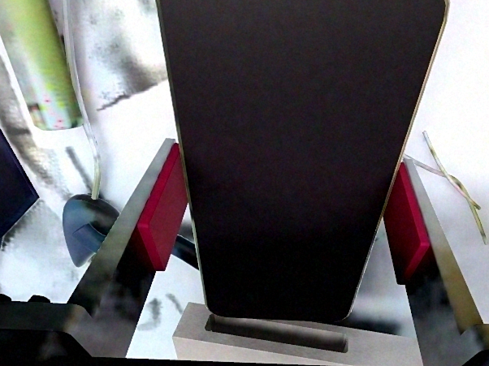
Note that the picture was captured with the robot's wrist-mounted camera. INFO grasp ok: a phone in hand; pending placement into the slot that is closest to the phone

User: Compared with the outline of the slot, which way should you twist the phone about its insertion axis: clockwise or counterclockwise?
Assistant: Twist it clockwise.

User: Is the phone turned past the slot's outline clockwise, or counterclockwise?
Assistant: counterclockwise

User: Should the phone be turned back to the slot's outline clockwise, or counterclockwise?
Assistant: clockwise

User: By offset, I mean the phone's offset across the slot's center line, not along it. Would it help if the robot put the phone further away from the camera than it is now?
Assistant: No

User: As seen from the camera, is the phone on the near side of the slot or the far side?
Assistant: far
